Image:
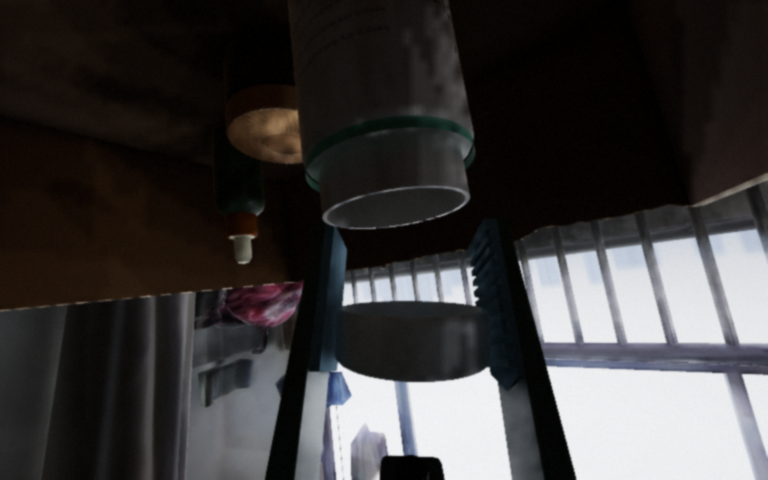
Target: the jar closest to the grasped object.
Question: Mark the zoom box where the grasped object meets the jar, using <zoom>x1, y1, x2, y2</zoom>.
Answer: <zoom>230, 90, 530, 390</zoom>
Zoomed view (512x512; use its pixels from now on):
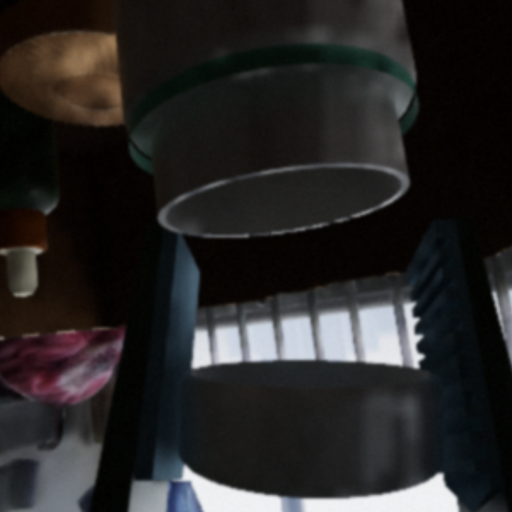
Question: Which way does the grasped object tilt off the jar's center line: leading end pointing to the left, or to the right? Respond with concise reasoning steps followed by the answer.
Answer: Leading end at (307, 370)
10 mm back along its center line: (308, 422)
If it were straight, that would be at (314, 422)
The difference has a component of 6.6 px to the left
At about 5.07 px/mm, that's 6.6 / 5.07 = 1.3 mm
Its rear end leans asin(1.3 / 10) = 7° that way, so its leading end points to the right
Answer: right
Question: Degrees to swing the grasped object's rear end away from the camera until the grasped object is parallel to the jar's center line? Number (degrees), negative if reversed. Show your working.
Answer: Leading end at (307, 370)
10 mm back along its center line: (308, 422)
If it were straight, that would be at (314, 422)
The difference has a component of 0.1 px further from the camera
At about 1.1 px/mm, that's 0.1 / 1.1 = 0.1 mm
Its rear end leans asin(0.1 / 10) = 1° that way, so its leading end points nearer to the camera
Answer: -1
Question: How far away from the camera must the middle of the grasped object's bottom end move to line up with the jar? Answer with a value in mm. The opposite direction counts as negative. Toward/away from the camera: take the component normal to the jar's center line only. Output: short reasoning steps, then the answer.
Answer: Leading end at (307, 370), jar at (283, 209)
Gap along the axis ≈ 29.5 mm
Pushed straight on, it lands at (287, 227)
Its miss has a component of 18.8 px further from the camera
Scale that way ≈ 1.14 px/mm
Offset = 18.8 / 1.14 = 16.5 mm
Answer: -16.5
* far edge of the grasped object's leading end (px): (305, 359)
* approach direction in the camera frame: [-0.13, -0.98, 0.15]
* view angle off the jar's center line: 76°
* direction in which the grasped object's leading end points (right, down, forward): [0.00, -0.99, 0.13]
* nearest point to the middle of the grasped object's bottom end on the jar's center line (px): (307, 381)
